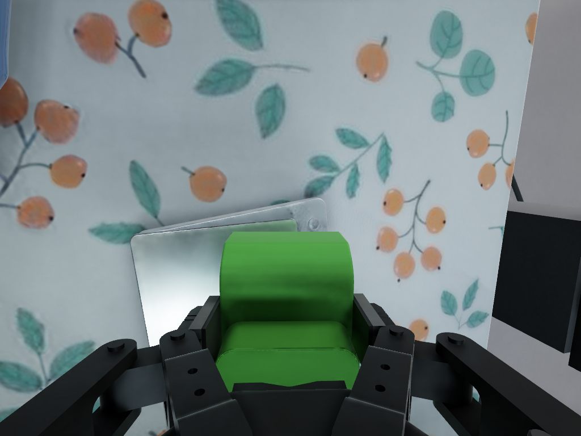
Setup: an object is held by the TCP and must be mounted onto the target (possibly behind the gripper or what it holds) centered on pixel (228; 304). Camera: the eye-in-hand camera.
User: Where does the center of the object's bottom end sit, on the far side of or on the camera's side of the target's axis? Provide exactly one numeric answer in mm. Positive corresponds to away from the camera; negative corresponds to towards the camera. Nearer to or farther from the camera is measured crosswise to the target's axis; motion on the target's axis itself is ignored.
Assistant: -3.8

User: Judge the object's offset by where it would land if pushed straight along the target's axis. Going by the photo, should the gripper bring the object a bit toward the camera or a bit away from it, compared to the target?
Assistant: A bit away from the camera, 3.8 mm.

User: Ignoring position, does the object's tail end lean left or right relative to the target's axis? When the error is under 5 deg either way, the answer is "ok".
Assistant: left

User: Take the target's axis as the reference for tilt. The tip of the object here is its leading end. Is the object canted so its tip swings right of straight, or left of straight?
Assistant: Right

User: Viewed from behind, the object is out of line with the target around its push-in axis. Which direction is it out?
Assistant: Clockwise

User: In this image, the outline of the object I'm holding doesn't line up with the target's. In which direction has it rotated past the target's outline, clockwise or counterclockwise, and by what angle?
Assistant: Clockwise, 5°.

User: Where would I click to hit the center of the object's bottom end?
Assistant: [286, 283]

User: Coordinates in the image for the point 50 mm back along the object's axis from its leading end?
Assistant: [287, 328]

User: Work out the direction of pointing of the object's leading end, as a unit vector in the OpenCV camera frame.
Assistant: [-0.02, -0.18, 0.98]

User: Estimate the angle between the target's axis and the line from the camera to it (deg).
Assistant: 25 deg

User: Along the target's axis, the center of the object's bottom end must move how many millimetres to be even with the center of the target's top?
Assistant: 14.5 mm

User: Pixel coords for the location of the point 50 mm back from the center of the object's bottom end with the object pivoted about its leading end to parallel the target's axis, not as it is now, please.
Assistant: [315, 324]

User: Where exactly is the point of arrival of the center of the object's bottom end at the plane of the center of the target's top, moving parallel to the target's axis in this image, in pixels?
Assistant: [280, 274]
